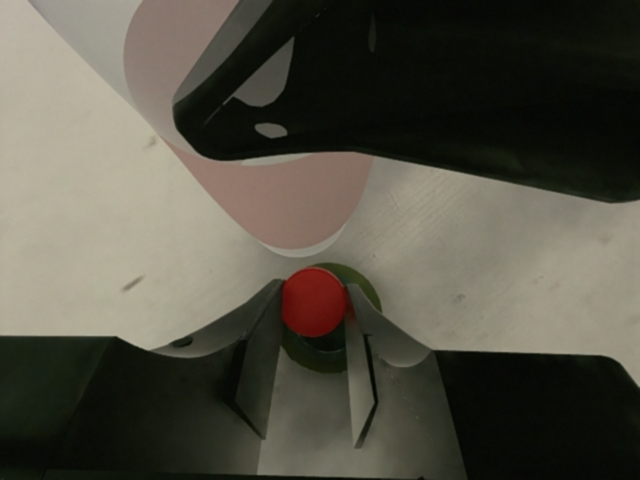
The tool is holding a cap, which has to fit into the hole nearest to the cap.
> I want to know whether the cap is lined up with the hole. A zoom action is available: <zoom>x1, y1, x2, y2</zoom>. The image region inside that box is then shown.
<zoom>220, 220, 390, 390</zoom>
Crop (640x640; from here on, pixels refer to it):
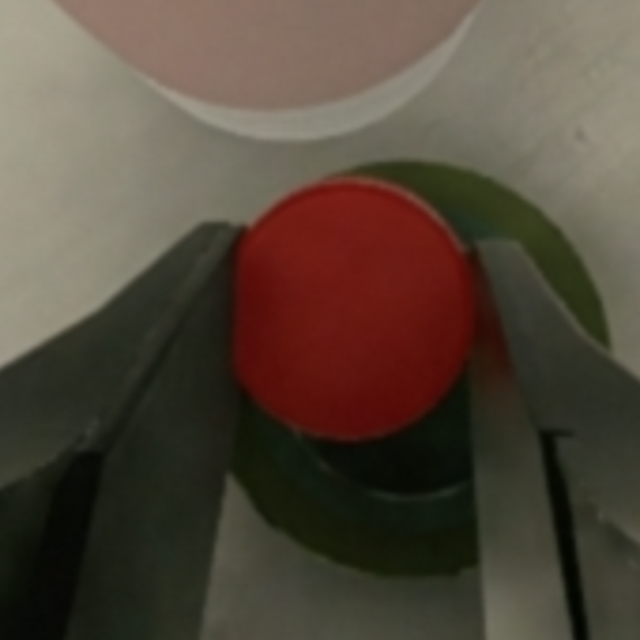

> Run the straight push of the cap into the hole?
Not yet. Swing the cap's upper end 12° up in the image, pivoting on its leading end. Move the cap 7 mm right and 8 mm down in the image. Then guide it straight in.
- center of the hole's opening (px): (407, 361)
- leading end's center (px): (350, 298)
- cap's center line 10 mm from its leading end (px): (346, 309)
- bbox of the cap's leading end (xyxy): [230, 177, 472, 421]
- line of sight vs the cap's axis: 8°
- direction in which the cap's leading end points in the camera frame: [0.03, 0.05, 1.00]

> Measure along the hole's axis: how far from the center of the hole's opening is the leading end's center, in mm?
Hard to tell when looking along the axis: about 0 to 7 mm. A side view would settle it.
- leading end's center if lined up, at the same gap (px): (407, 360)
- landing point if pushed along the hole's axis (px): (352, 300)
